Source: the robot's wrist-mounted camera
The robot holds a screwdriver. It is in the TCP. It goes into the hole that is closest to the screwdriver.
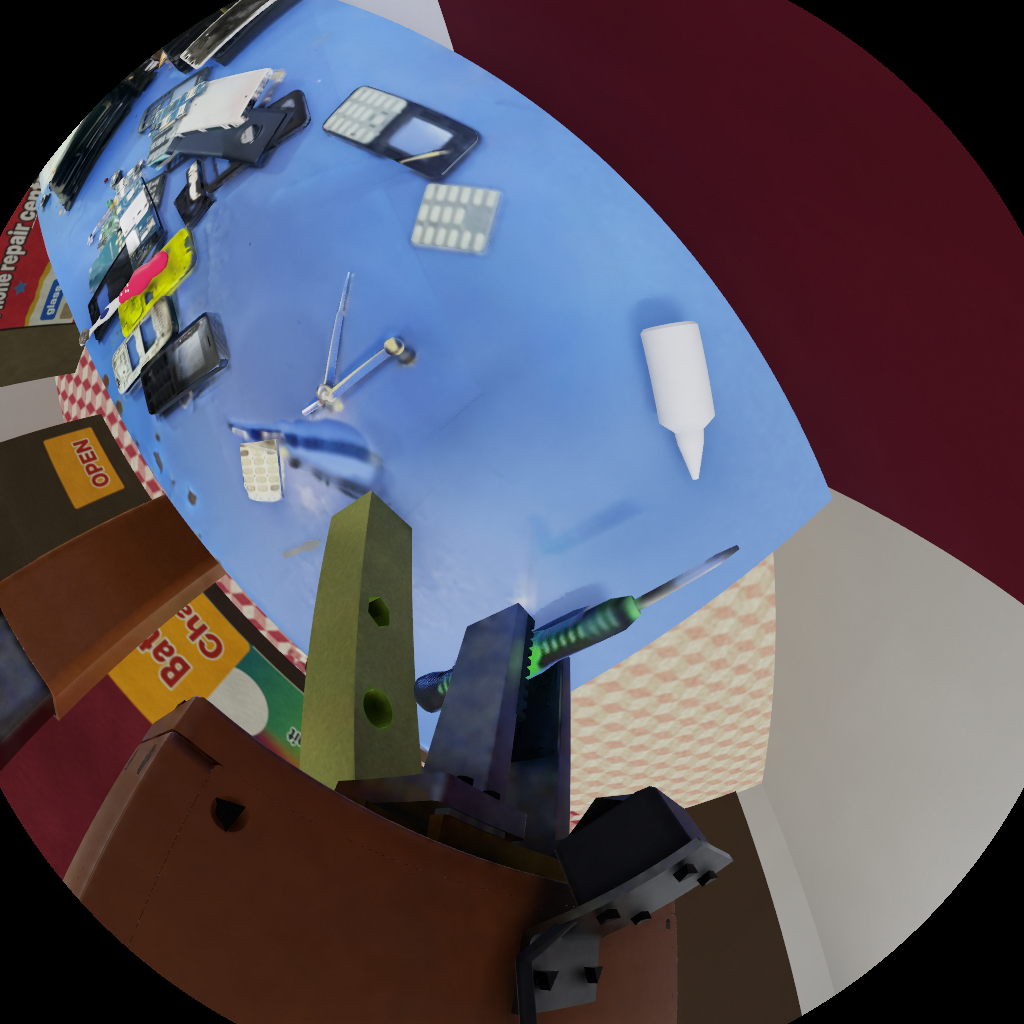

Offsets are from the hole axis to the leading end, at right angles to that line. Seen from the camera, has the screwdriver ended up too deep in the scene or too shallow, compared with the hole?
Too deep

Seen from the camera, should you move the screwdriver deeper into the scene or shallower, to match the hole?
Shallower

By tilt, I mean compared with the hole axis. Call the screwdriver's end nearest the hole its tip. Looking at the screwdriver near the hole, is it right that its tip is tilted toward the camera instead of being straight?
No
